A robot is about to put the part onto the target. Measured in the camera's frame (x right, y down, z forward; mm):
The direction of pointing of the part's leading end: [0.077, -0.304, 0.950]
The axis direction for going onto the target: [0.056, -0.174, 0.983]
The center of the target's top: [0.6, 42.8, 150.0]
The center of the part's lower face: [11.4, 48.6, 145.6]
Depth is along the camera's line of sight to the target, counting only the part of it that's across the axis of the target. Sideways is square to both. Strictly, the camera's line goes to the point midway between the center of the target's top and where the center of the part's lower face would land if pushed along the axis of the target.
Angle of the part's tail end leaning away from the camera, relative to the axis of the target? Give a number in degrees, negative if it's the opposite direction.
8

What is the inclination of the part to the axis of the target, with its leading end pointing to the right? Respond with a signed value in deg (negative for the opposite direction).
1

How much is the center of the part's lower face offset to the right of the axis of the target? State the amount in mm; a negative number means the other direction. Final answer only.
11.2

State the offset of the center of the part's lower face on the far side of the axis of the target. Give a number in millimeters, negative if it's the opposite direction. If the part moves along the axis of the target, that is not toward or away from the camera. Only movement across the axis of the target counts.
4.7
